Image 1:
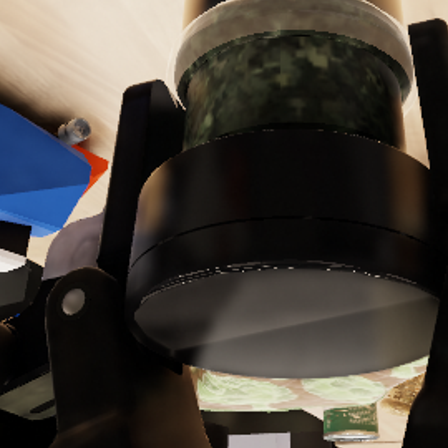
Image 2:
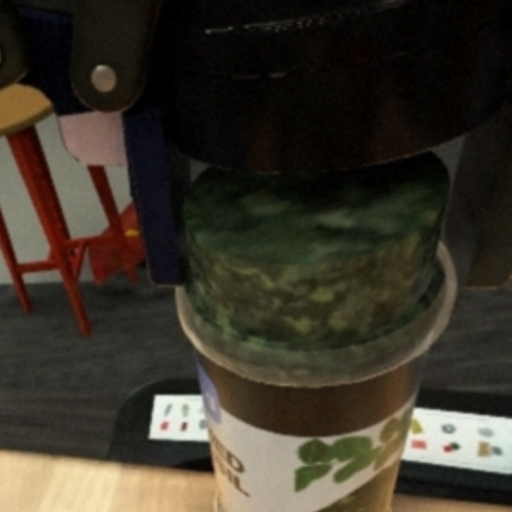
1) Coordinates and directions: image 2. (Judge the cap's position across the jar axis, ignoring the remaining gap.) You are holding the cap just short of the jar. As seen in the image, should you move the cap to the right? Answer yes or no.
No
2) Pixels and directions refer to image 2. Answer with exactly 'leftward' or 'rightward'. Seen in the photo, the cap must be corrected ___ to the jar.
leftward
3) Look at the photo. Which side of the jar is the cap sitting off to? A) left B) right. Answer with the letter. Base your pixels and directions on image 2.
B
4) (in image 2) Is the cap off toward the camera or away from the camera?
away from the camera
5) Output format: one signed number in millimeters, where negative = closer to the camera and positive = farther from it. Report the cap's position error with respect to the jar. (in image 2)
8.3
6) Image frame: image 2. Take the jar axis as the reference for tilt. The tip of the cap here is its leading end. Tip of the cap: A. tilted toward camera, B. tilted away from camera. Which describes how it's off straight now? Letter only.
A
